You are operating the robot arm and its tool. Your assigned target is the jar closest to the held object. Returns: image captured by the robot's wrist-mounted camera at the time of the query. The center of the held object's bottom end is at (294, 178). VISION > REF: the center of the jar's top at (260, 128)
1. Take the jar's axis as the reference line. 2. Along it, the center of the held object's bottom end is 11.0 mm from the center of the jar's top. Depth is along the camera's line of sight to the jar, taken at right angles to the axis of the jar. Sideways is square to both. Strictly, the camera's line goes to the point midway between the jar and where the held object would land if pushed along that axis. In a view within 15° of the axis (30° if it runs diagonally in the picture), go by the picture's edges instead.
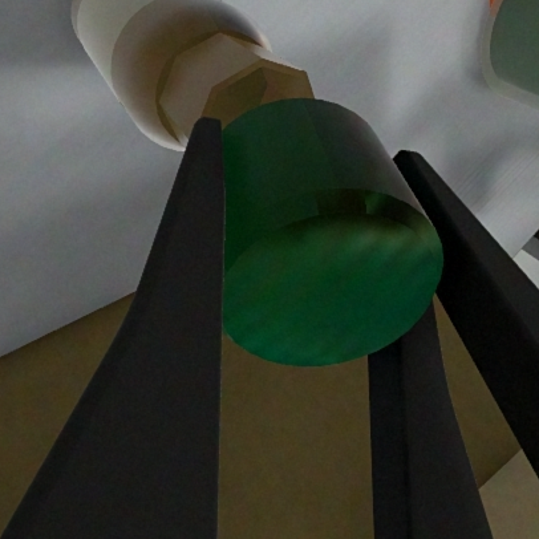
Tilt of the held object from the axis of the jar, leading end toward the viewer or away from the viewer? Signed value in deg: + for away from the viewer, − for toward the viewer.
10
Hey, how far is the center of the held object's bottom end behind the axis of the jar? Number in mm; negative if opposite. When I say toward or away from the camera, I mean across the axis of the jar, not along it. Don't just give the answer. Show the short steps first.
Leading end at (294, 178), jar at (260, 128)
Gap along the axis ≈ 11.0 mm
Pushed straight on, it lands at (263, 148)
Its miss has a component of 16.2 px away from the viewer
Scale that way ≈ 4.14 px/mm
Offset = 16.2 / 4.14 = 3.9 mm
Answer: 3.9
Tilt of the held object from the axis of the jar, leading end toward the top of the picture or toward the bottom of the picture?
Up
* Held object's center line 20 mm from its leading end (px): (322, 277)
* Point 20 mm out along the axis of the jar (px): (323, 184)
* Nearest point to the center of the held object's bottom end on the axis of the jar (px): (291, 156)
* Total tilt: 22 degrees
